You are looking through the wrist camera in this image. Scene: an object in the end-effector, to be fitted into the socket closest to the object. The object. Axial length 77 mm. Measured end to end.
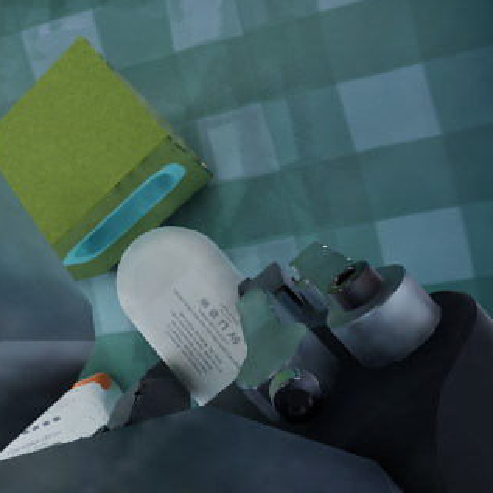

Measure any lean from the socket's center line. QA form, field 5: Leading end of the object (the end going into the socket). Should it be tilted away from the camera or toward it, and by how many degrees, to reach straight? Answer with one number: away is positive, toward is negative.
-5°
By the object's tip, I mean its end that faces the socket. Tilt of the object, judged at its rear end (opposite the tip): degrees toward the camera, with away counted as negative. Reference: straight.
5°
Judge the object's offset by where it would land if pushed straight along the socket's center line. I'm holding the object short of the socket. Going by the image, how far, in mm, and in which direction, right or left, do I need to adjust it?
1.7 mm, right
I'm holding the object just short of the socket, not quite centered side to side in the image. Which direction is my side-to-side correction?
Rightward.
